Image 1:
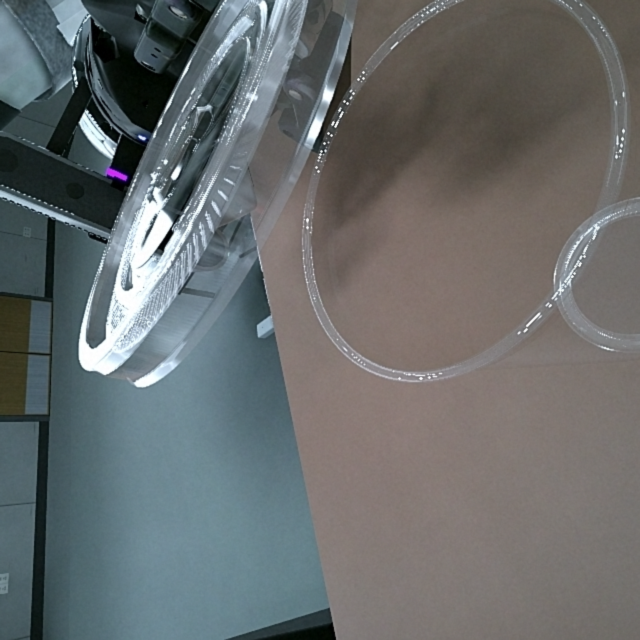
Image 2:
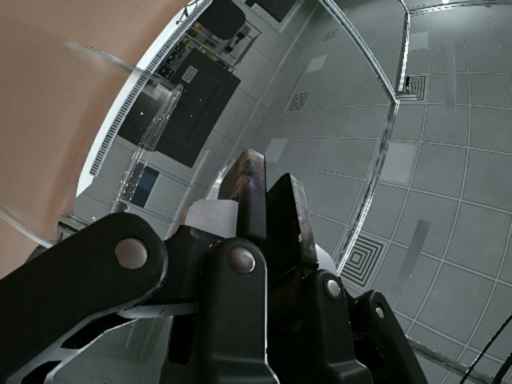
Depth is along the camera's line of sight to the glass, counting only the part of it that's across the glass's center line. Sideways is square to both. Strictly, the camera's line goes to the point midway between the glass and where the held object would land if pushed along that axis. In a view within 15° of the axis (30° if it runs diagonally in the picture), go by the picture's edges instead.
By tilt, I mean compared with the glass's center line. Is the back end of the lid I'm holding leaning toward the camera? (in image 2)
Yes.
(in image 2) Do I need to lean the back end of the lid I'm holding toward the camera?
No.
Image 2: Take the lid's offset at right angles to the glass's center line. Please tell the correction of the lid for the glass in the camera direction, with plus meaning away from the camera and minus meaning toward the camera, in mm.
+1.4 mm
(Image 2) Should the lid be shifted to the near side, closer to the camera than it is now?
No
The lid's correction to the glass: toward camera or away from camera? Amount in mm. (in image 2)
Away from camera, 1.4 mm.
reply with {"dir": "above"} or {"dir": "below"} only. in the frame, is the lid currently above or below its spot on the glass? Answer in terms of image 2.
{"dir": "below"}
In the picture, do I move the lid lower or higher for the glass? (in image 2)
Move it higher in the picture.
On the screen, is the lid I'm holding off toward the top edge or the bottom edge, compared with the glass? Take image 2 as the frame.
bottom
